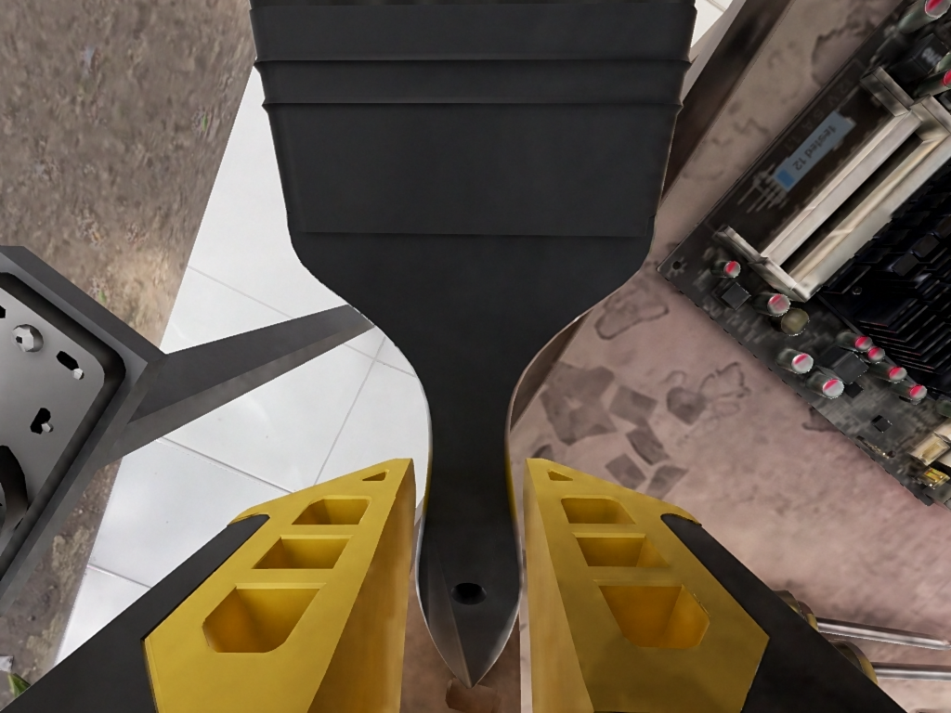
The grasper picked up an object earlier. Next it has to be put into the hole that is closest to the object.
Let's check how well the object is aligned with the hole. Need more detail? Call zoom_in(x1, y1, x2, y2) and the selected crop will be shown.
zoom_in(410, 513, 610, 713)
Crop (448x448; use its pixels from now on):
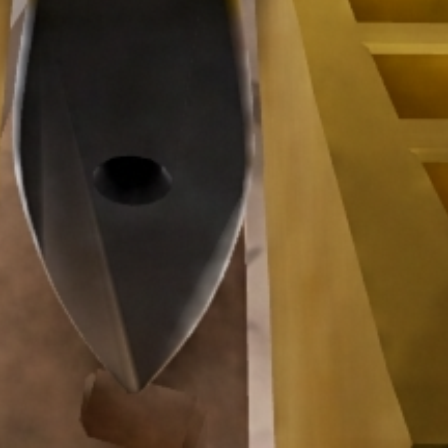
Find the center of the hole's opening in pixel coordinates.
(144, 416)
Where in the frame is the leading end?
(133, 376)
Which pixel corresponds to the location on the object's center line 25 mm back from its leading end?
(133, 278)
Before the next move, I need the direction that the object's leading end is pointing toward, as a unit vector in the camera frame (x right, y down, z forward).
[-0.01, 0.90, 0.43]
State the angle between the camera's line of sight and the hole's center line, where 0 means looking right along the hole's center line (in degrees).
36.3
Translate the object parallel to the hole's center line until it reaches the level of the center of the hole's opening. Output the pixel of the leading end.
(131, 383)
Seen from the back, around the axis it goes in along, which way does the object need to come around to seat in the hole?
Clockwise
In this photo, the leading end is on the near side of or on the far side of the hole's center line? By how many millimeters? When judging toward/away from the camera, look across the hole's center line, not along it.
3.4 mm to the far side
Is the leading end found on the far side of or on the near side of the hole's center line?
Far side
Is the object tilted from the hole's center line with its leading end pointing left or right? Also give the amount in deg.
8.4° right
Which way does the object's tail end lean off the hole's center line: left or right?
Left
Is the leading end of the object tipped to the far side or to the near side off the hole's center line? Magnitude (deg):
14.3° to the far side
